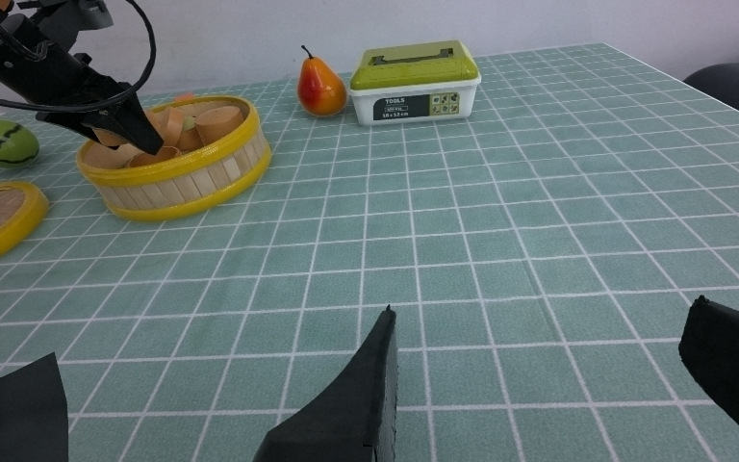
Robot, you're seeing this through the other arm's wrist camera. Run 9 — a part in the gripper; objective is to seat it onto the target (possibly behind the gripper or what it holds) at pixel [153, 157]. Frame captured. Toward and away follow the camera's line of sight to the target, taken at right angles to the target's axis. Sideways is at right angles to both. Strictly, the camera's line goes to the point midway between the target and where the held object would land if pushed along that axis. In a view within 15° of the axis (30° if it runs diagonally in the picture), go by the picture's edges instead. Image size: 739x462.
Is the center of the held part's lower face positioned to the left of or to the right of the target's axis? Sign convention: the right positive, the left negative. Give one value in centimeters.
-0.7

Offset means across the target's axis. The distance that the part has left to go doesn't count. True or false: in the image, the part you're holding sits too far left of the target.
True

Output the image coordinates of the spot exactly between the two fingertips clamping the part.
(139,144)

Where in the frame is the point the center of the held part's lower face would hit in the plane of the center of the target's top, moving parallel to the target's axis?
(148,160)

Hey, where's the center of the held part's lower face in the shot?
(131,134)

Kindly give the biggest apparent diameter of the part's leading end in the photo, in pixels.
61

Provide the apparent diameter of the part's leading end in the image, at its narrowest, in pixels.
16

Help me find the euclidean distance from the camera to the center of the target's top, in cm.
50.2 cm

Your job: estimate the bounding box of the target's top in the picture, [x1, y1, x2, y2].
[128, 146, 177, 170]

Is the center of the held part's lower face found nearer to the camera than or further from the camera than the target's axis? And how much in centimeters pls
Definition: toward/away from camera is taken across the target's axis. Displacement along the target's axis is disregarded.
Unclear from this view: somewhere between 0.7 cm nearer and 0.7 cm further. I'd look again from closer, or from another side.

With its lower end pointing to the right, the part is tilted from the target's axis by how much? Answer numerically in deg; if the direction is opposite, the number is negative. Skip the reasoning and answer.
-1
